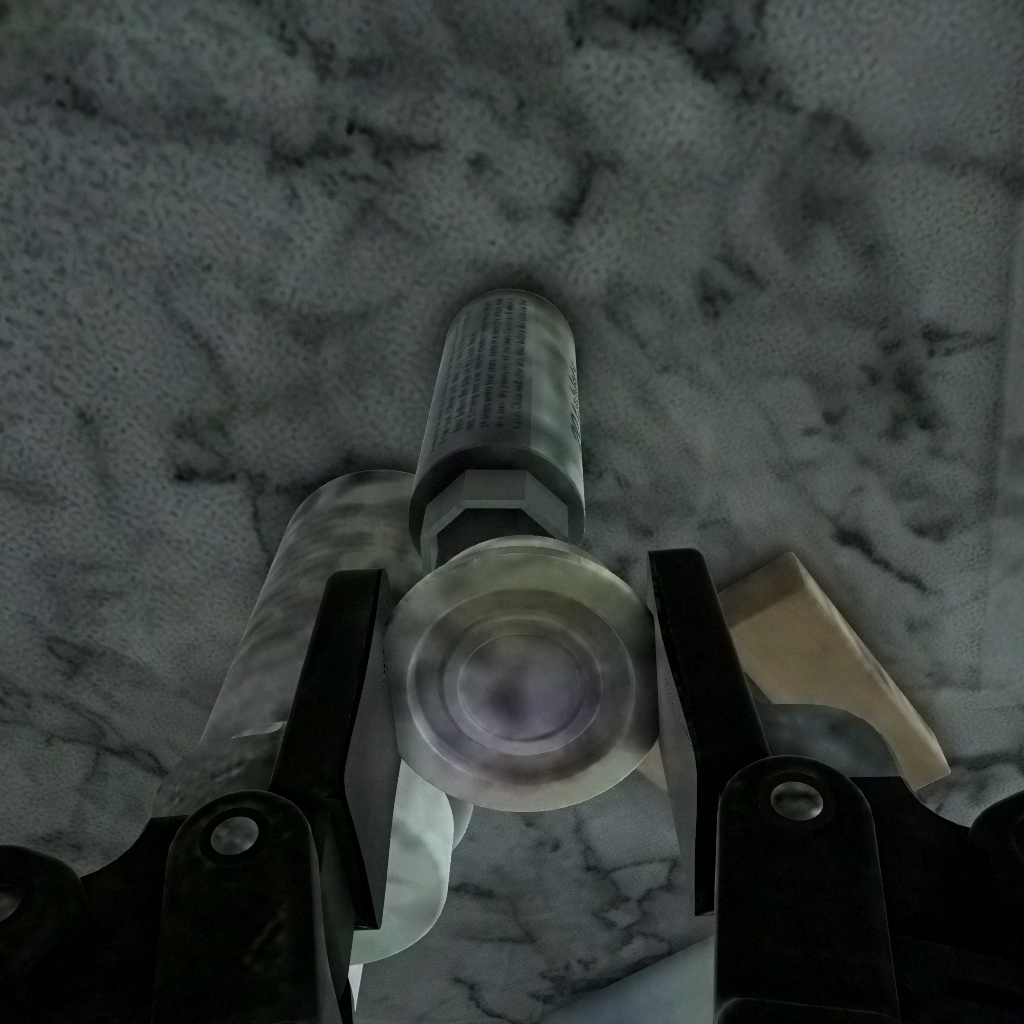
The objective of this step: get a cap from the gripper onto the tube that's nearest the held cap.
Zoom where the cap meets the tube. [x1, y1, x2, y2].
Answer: [360, 290, 870, 800]
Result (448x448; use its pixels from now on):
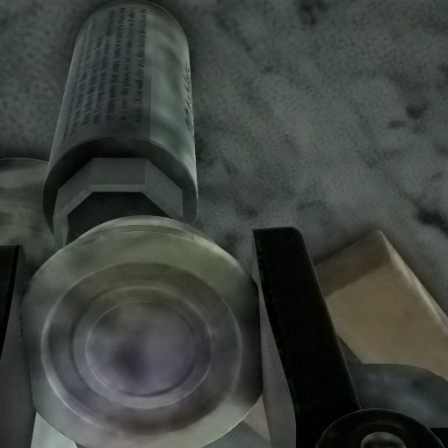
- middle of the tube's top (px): [118, 239]
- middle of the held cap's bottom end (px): [144, 304]
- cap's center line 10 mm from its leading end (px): [142, 340]
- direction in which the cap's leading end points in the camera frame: [0.04, -0.38, 0.92]
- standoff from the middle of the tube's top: 24.5 mm
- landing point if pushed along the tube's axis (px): [147, 214]
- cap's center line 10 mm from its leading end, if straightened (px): [142, 349]

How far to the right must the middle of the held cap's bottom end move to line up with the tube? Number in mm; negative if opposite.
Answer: -4.6

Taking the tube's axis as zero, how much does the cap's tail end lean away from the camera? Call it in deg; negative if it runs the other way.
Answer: -8

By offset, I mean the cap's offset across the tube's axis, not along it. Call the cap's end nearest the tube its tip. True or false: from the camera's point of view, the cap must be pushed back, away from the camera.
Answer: True

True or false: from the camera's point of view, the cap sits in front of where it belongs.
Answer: True
